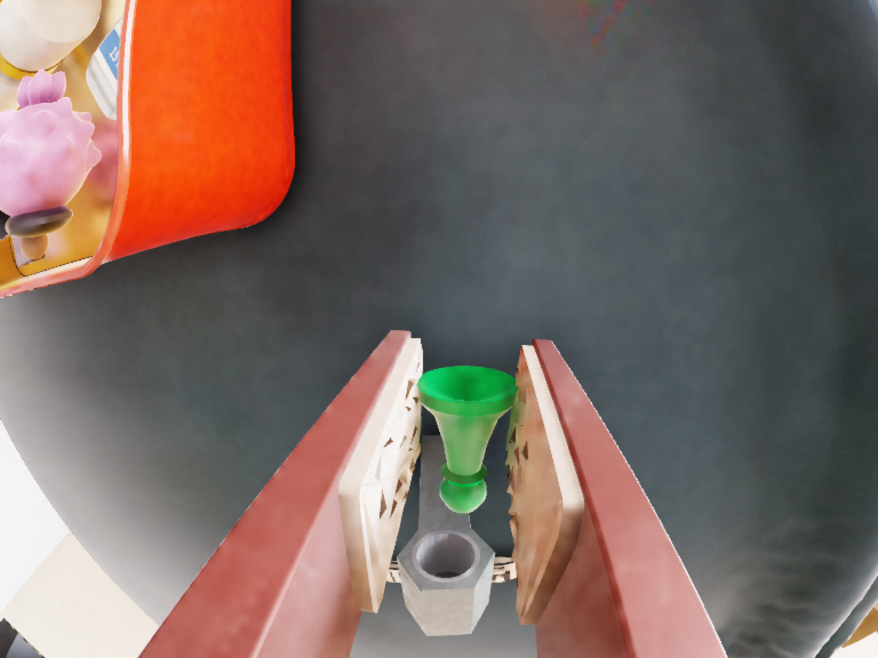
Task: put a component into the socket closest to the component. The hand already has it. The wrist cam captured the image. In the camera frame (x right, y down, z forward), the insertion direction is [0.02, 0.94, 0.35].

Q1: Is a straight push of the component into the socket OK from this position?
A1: Not yet. Swing the component's tail end 7° toward the camera, pivoting on its leading end. Move the component 3.2 mm left and 2.9 mm toward the camera. Then slide it straight in.

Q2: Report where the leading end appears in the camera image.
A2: [462, 506]

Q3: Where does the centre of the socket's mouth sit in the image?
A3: [446, 554]

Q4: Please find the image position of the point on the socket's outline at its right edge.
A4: [475, 554]

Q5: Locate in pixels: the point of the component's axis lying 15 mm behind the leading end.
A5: [465, 441]

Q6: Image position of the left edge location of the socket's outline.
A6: [416, 554]

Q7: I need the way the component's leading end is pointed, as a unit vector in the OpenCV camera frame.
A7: [-0.01, 0.97, 0.23]

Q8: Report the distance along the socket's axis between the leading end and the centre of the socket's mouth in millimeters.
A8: 12.3 mm

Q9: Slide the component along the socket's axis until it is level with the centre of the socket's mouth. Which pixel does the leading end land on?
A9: [461, 544]

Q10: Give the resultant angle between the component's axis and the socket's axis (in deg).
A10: 7
